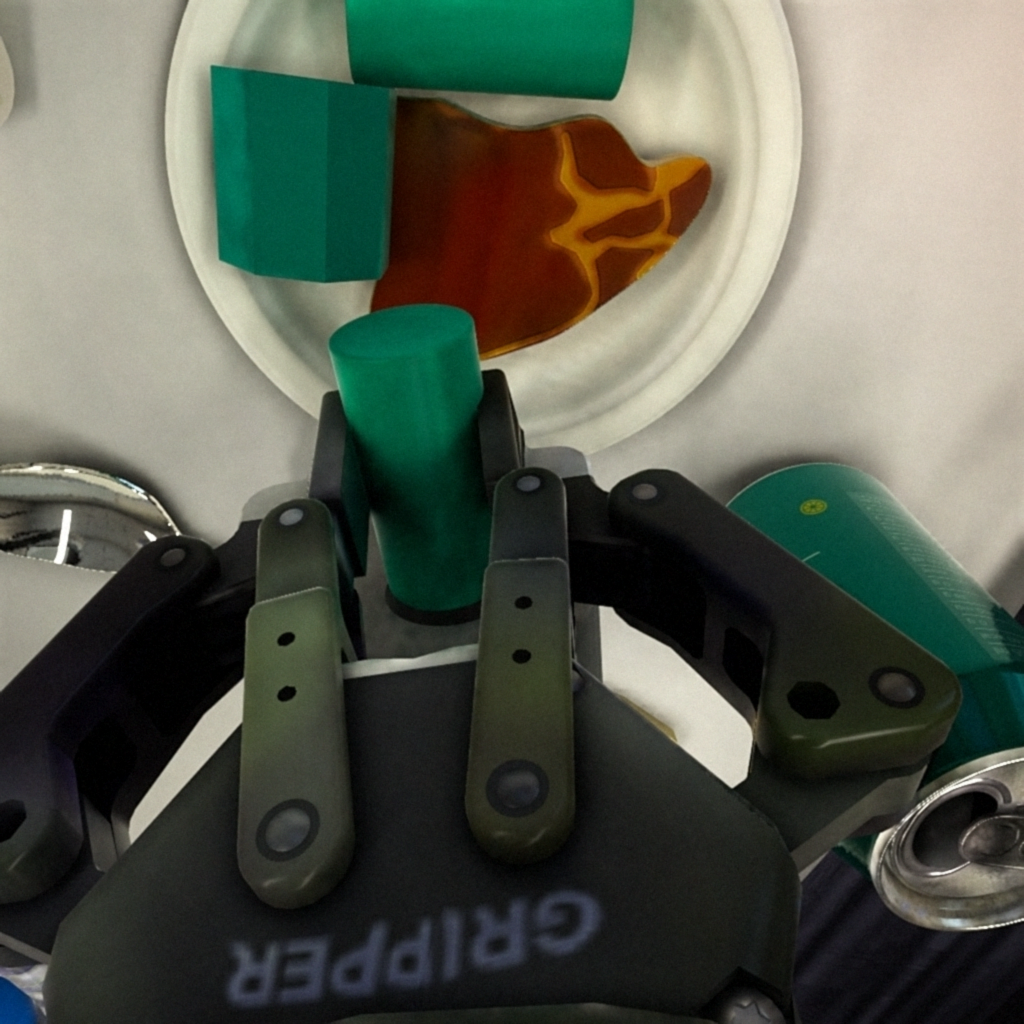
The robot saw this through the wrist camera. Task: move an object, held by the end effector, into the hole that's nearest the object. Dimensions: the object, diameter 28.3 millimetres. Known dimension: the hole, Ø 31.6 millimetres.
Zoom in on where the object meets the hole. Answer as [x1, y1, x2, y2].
[210, 190, 710, 690]
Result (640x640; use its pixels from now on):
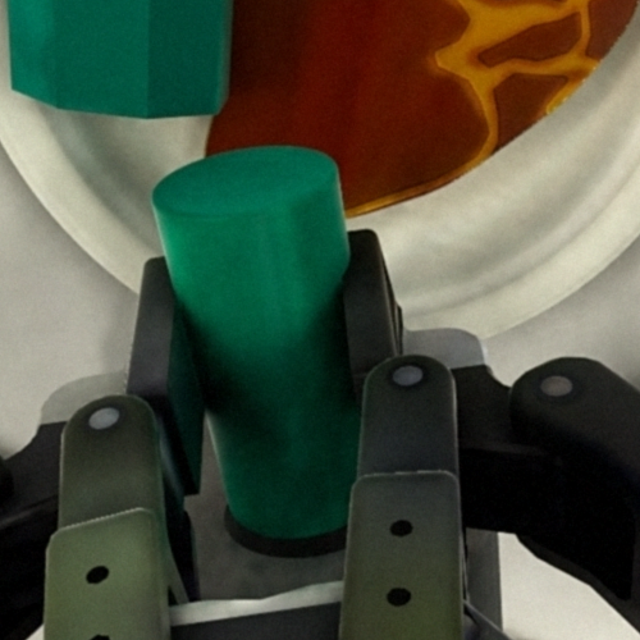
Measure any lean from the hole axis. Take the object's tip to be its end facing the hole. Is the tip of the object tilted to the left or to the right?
The tip is tilted to the right.
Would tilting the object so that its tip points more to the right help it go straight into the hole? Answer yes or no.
no
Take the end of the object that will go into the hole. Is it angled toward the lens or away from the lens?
Away from the lens
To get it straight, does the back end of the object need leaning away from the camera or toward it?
Away from the camera
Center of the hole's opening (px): (309, 505)
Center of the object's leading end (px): (305, 488)
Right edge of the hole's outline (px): (394, 491)
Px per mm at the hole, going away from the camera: 3.0
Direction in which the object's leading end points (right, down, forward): [0.11, 0.82, 0.55]
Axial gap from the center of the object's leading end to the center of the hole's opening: 3.5 mm
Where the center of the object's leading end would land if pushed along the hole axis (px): (308, 504)
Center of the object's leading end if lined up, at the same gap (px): (307, 489)
